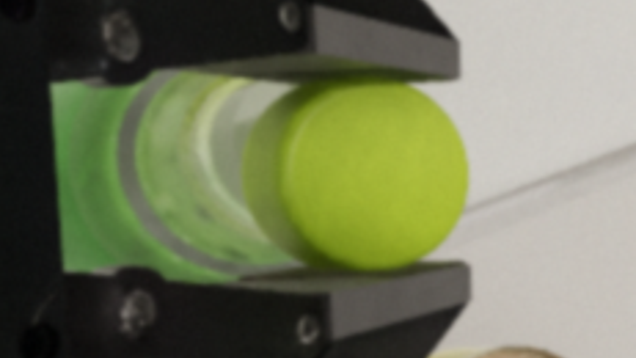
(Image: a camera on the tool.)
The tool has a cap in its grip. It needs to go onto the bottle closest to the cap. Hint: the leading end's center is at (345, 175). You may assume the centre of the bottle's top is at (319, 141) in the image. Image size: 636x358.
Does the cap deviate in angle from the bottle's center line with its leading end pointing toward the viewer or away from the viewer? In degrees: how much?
toward, 1 degree

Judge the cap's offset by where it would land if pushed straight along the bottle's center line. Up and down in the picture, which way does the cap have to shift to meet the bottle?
Up

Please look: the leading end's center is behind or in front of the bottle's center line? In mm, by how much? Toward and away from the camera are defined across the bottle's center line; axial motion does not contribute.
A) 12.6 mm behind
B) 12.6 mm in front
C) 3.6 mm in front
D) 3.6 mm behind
C
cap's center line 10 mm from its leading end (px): (376, 174)
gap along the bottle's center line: 12.7 mm
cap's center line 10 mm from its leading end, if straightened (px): (373, 167)
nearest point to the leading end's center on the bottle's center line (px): (352, 130)
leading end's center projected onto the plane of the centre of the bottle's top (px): (312, 183)
